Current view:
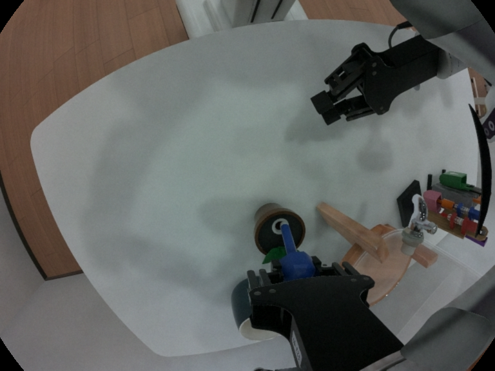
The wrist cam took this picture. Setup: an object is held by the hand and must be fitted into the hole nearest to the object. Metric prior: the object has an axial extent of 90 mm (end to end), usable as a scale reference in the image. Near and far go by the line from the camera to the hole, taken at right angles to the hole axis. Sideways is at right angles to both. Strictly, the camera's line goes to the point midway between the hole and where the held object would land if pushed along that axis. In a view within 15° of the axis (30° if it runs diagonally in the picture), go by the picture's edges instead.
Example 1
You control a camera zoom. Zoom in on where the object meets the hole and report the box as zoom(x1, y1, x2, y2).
zoom(240, 180, 340, 280)
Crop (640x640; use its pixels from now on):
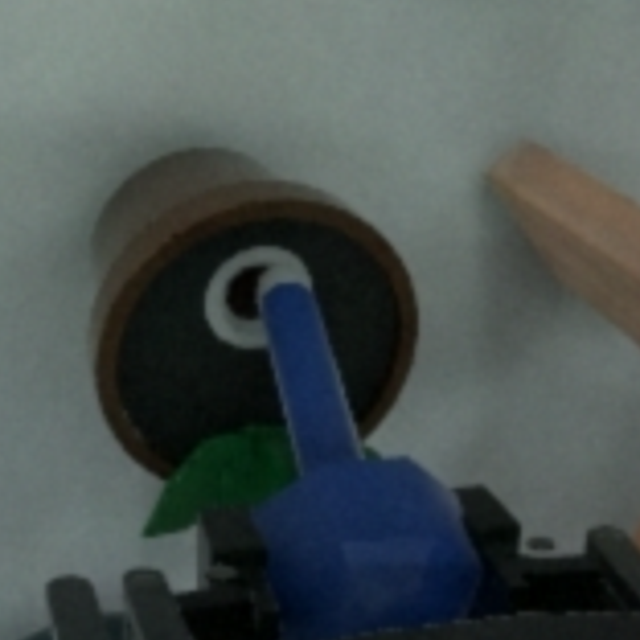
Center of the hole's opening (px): (259, 298)
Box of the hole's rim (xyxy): [222, 263, 295, 332]
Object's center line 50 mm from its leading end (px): (330, 461)
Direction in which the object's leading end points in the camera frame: [-0.02, -0.43, 0.90]
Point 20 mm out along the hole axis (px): (289, 343)
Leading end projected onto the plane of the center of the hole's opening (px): (275, 275)

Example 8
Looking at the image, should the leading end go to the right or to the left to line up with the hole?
Left

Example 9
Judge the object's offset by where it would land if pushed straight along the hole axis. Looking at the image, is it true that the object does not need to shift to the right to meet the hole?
Yes

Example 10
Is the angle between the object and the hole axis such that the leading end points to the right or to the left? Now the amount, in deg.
Right, 12°

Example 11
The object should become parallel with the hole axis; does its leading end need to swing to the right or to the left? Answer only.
Left

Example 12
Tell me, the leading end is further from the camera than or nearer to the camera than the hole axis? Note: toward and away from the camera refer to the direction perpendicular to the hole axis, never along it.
Nearer

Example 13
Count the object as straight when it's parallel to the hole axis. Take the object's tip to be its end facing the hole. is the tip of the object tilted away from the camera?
no
